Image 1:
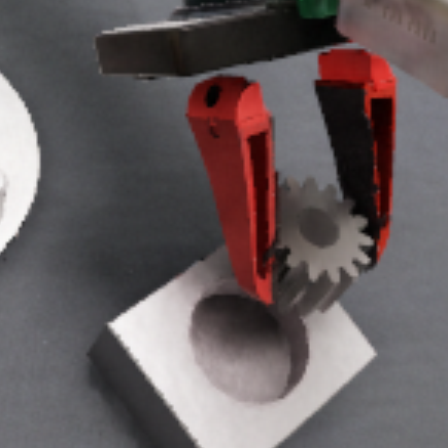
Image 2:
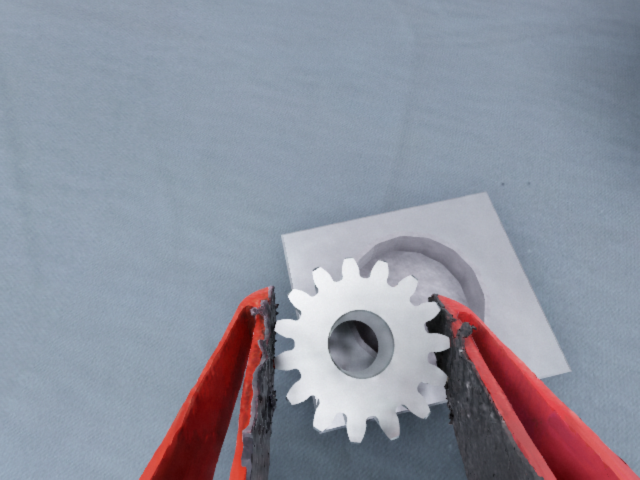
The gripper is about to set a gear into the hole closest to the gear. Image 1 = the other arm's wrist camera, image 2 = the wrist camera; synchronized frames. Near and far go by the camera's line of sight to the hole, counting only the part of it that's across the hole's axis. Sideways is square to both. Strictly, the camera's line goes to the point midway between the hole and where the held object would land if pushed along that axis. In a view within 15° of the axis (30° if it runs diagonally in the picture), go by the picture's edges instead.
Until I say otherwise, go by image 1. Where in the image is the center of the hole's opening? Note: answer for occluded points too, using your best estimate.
[251, 339]

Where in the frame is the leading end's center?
[290, 265]

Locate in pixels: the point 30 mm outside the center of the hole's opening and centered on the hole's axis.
[288, 307]

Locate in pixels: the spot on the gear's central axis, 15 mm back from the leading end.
[306, 243]

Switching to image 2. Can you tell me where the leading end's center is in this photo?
[353, 345]

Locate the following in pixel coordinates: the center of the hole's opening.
[415, 297]

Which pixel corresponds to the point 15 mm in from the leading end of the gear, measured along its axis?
[357, 344]

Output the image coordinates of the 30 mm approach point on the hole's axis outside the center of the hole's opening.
[440, 270]

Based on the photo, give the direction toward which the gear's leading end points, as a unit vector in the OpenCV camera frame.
[0.02, 0.30, 0.95]

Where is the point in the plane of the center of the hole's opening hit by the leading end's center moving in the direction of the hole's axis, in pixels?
[351, 349]

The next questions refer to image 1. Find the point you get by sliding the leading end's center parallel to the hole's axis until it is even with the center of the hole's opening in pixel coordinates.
[278, 276]

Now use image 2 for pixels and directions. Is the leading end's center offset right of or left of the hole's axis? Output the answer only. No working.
Left

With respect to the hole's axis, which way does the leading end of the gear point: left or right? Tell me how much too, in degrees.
1° left

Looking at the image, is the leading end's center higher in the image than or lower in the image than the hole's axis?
Lower

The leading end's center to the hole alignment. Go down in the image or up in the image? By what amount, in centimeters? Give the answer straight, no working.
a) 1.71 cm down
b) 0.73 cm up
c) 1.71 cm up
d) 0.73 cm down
c

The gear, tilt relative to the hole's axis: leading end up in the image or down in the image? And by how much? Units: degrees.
6° up
